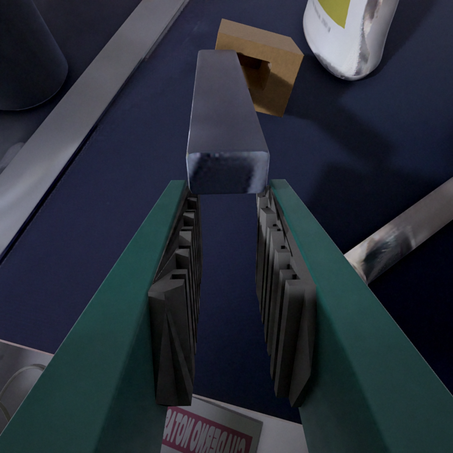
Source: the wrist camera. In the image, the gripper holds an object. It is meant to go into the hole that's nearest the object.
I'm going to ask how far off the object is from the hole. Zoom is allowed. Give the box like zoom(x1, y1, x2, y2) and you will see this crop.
zoom(130, 0, 290, 160)
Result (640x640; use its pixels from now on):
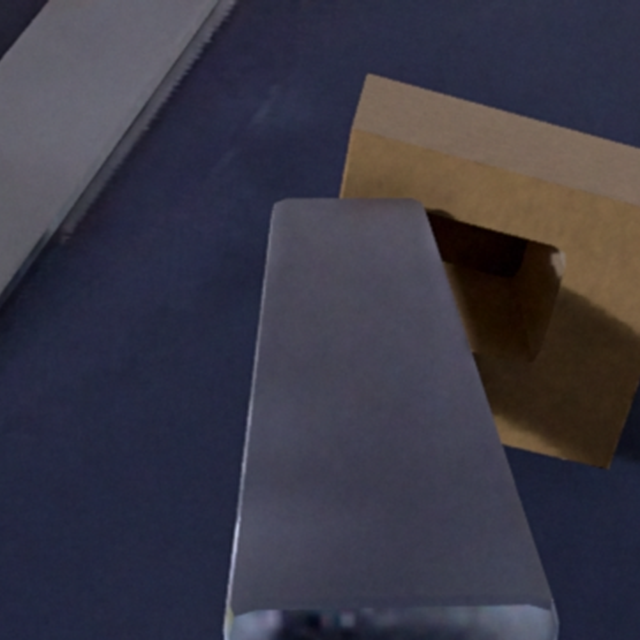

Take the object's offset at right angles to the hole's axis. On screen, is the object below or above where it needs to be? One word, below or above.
above

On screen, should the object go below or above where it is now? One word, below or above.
below

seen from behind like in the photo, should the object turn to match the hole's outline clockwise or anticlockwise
clockwise

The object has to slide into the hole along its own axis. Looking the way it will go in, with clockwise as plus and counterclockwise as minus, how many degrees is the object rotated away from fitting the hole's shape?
-13°

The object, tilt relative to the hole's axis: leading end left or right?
left

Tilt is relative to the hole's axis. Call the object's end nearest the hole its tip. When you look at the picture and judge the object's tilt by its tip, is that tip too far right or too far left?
The tip is too far left.

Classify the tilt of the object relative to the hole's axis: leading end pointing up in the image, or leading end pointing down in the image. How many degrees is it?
0°

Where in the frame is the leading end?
[349, 250]

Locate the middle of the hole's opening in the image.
[472, 290]

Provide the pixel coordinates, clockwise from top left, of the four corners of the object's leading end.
[270, 196], [425, 195], [423, 300], [276, 301]

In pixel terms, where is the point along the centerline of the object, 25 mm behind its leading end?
[355, 316]

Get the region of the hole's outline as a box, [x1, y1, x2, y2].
[379, 206, 570, 367]

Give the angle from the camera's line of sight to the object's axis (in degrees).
12

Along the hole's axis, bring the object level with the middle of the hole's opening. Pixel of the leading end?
[350, 241]
